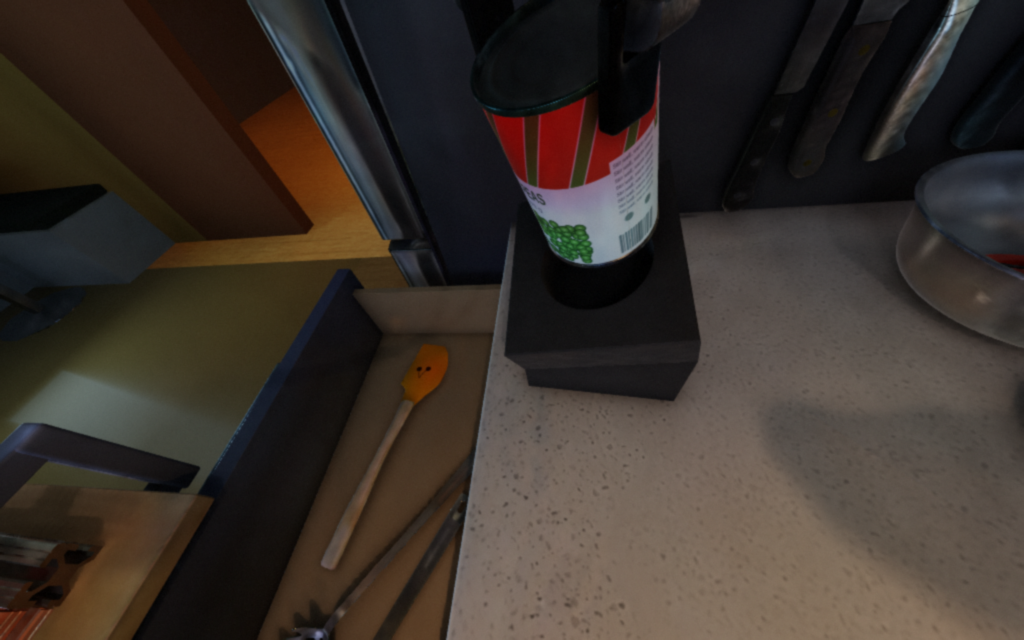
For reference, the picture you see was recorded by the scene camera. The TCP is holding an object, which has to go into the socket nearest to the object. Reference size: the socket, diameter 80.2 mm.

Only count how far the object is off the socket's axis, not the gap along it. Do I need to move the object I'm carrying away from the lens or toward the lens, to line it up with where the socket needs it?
I need to move it toward the lens.
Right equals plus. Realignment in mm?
-12 mm
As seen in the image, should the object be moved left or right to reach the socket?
Left
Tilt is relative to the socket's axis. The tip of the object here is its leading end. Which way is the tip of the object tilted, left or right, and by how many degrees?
Left, 3 degrees
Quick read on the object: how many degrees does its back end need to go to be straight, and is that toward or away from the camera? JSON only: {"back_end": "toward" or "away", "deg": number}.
{"back_end": "away", "deg": 3}
